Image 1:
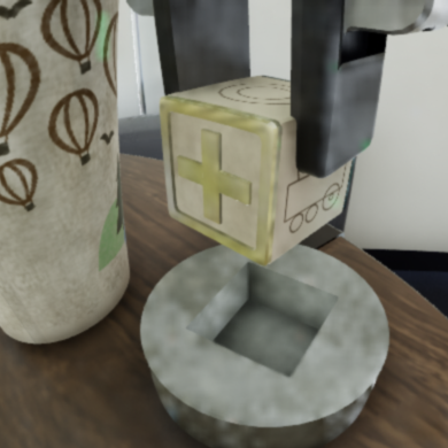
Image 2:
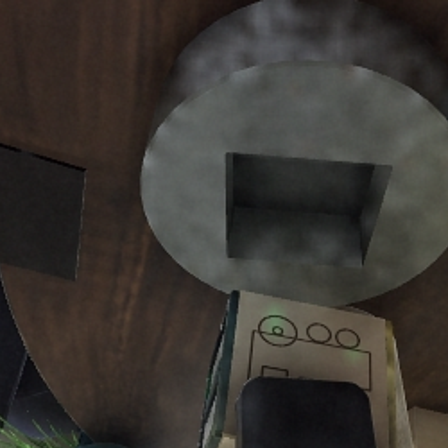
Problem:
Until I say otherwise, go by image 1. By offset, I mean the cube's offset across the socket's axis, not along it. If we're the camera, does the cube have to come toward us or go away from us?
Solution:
toward us

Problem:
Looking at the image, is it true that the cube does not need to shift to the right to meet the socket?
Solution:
No

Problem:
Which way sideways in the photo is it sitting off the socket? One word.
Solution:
left

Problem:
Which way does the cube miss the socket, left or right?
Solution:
left

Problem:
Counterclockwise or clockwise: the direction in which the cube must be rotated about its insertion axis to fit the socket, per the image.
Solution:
counterclockwise
